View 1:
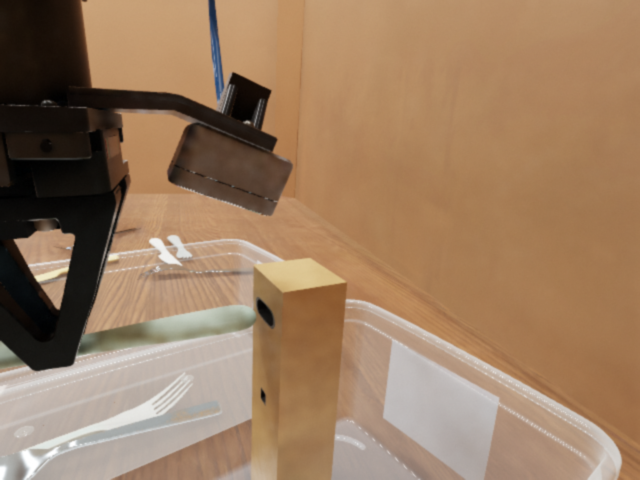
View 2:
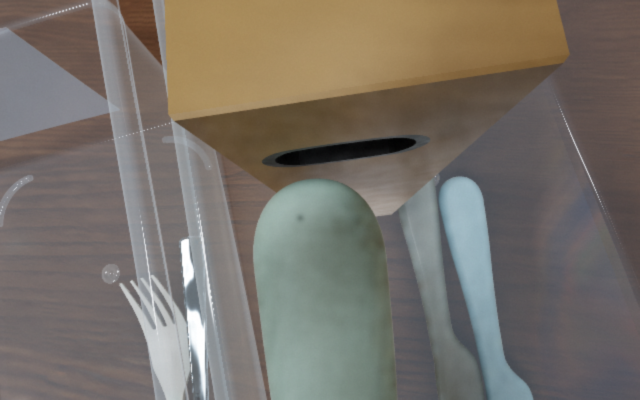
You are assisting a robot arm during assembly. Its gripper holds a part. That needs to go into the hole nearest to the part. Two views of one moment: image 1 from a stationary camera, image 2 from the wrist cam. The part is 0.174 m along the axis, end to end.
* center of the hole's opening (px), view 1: (264, 312)
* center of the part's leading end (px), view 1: (255, 314)
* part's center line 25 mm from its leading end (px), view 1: (208, 322)
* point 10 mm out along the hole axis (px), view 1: (246, 315)
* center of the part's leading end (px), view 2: (309, 179)
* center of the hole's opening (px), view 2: (344, 152)
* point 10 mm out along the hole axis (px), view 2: (351, 212)
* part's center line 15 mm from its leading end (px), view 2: (318, 266)
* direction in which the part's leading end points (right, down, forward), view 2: [-0.11, -0.98, 0.16]
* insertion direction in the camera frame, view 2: [-0.10, -0.98, 0.16]
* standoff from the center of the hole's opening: 3.0 mm
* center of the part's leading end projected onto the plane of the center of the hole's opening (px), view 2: (307, 163)
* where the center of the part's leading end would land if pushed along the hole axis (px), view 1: (260, 313)
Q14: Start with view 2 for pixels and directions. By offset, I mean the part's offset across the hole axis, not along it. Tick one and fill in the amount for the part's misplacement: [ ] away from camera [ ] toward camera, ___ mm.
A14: Away from camera, 3.9 mm
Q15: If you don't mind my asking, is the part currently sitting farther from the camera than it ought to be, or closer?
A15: farther
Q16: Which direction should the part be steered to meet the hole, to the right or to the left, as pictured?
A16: It should be steered to the right.
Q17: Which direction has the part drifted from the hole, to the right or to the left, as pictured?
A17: It has drifted to the left.
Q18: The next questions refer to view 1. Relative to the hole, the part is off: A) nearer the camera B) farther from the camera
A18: B
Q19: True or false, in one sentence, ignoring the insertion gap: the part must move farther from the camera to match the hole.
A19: False, it must not move farther from the camera.
